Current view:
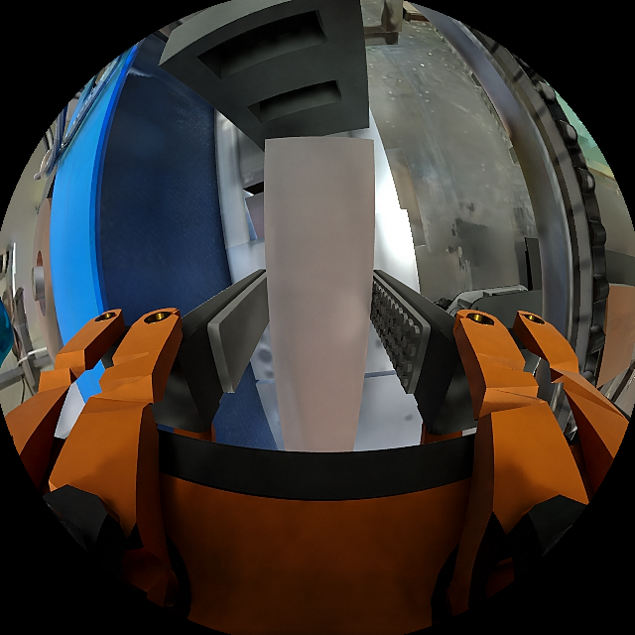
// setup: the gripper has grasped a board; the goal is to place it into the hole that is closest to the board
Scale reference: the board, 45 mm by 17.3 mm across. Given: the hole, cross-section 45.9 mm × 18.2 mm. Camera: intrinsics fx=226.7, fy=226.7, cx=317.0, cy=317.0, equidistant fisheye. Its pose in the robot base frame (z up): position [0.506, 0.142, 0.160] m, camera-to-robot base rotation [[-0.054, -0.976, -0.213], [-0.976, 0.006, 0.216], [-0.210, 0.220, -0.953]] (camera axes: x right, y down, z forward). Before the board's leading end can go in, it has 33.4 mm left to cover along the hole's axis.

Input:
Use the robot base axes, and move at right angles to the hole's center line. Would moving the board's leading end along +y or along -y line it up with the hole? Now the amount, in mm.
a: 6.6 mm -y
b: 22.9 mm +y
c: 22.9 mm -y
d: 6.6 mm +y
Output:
d

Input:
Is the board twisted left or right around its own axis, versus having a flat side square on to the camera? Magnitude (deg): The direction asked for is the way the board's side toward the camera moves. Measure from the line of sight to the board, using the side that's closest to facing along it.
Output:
Right, 0.4 deg

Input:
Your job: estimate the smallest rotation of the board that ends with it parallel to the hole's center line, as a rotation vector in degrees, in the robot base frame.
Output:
[-1, 7, 11]

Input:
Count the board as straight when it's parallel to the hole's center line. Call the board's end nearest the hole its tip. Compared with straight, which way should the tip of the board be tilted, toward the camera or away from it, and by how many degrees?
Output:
Away from the camera, 8.5°

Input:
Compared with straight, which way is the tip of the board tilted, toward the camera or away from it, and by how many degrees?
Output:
Toward the camera, 8.5°

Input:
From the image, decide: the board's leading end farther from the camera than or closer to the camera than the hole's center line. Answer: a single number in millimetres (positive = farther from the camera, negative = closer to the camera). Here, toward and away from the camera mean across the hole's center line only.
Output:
-2.2

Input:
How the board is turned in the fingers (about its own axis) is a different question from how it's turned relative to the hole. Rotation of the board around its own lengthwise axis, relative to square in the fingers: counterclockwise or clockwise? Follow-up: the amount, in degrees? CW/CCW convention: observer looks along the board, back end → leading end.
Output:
Clockwise, 0.8 deg

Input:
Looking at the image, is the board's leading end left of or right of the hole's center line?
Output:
Right

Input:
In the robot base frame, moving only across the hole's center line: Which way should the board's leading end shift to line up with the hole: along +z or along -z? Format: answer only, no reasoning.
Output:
-z

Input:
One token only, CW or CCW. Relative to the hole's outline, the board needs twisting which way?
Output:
CCW

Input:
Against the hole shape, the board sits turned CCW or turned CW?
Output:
CW

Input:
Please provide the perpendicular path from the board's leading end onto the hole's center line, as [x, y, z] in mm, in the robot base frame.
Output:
[-0.8, 6.6, -1.3]

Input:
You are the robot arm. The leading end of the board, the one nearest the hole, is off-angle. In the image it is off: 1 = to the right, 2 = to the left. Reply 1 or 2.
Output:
1

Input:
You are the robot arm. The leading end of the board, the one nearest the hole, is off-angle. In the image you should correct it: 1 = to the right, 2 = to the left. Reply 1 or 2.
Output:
2

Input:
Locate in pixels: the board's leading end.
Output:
(319, 144)

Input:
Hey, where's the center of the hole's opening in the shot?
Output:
(295, 101)

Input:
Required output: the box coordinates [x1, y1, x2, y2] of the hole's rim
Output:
[246, 79, 342, 123]

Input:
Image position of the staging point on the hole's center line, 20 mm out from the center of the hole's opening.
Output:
(301, 127)

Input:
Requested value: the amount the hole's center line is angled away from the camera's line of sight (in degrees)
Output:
46.0 deg

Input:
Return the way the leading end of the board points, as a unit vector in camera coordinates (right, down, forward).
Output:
[0.00, -0.94, -0.34]

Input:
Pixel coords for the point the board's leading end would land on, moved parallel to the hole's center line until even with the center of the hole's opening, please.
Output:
(307, 96)
